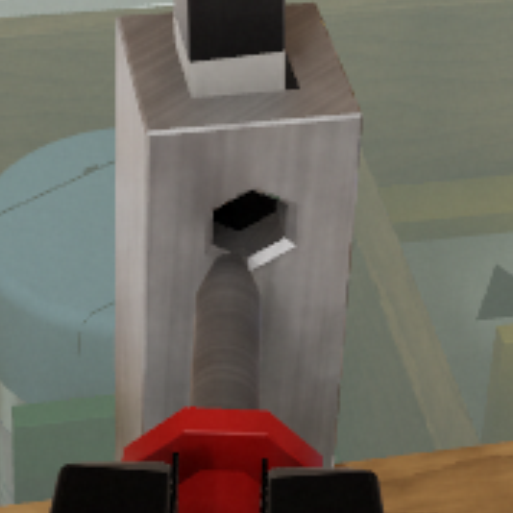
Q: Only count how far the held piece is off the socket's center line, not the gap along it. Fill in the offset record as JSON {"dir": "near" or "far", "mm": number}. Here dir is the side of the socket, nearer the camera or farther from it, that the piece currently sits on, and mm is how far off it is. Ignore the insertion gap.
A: {"dir": "far", "mm": 3}
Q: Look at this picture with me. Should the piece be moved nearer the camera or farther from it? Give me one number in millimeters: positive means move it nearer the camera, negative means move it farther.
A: +3 mm
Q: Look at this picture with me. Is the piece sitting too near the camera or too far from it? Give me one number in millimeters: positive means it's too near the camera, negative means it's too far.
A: -3 mm
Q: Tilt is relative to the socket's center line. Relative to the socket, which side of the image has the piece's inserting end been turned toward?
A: Right
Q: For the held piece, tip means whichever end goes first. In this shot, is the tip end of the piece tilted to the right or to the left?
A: It's tilted to the right.
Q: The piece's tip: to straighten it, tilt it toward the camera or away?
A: Toward, by 2.8°.
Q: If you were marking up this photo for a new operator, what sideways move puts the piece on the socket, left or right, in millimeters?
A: Right, 3 mm
